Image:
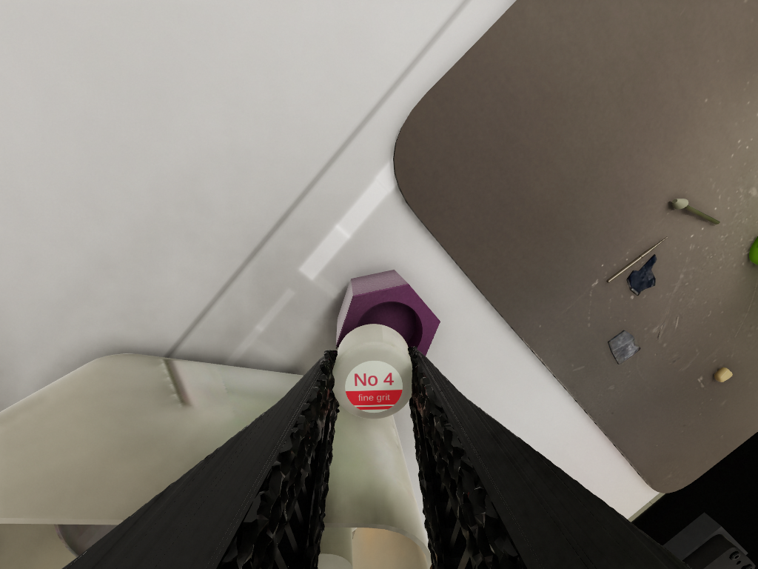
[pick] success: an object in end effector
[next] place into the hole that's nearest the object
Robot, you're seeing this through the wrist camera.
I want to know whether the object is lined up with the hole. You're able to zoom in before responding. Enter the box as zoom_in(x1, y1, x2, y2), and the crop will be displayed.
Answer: zoom_in(270, 250, 470, 450)
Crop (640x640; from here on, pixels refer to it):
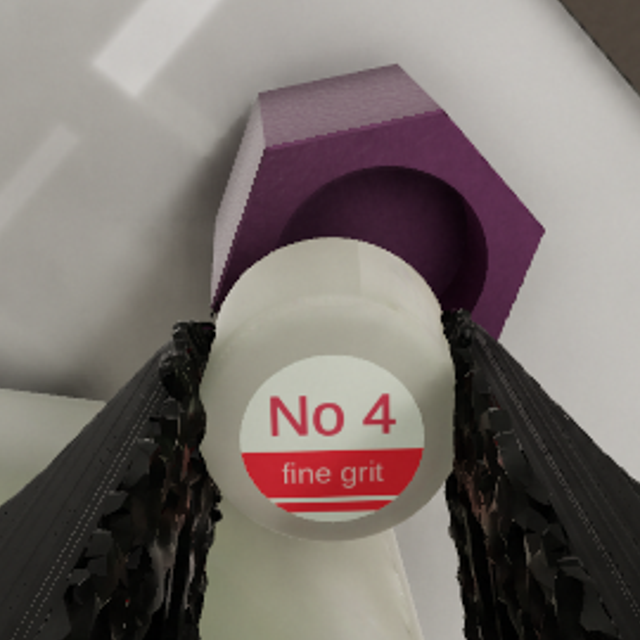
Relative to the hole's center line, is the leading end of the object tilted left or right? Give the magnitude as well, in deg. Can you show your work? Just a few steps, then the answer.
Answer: Leading end at (330, 347)
10 mm back along its center line: (330, 389)
If it were straight, that would be at (340, 394)
The difference has a component of 8.2 px left
At about 8.55 px/mm, that's 8.2 / 8.55 = 1.0 mm
Its rear end leans asin(1.0 / 10) = 6° that way, so its leading end points right
=> right, 6°
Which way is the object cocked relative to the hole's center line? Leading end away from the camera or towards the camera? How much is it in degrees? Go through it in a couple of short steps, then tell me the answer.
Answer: Leading end at (330, 347)
10 mm back along its center line: (330, 389)
If it were straight, that would be at (340, 394)
The difference has a component of 7.2 px towards the camera
At about 7.34 px/mm, that's 7.2 / 7.34 = 1.0 mm
Its rear end leans asin(1.0 / 10) = 6° that way, so its leading end points away from the camera
=> away, 6°
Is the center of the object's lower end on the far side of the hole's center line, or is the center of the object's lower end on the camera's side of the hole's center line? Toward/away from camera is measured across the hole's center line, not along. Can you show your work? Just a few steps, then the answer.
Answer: Leading end at (330, 347), hole at (381, 269)
Gap along the axis ≈ 14.1 mm
Pushed straight in, it lands at (319, 295)
Its miss has a component of 5.8 px away from the camera
Scale that way ≈ 6.11 px/mm
Offset = 5.8 / 6.11 = 0.9 mm
=> far side
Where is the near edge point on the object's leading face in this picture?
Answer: (298, 241)
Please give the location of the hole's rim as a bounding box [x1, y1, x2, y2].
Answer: [272, 166, 487, 367]
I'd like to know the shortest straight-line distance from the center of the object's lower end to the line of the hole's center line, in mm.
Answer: 9.9 mm
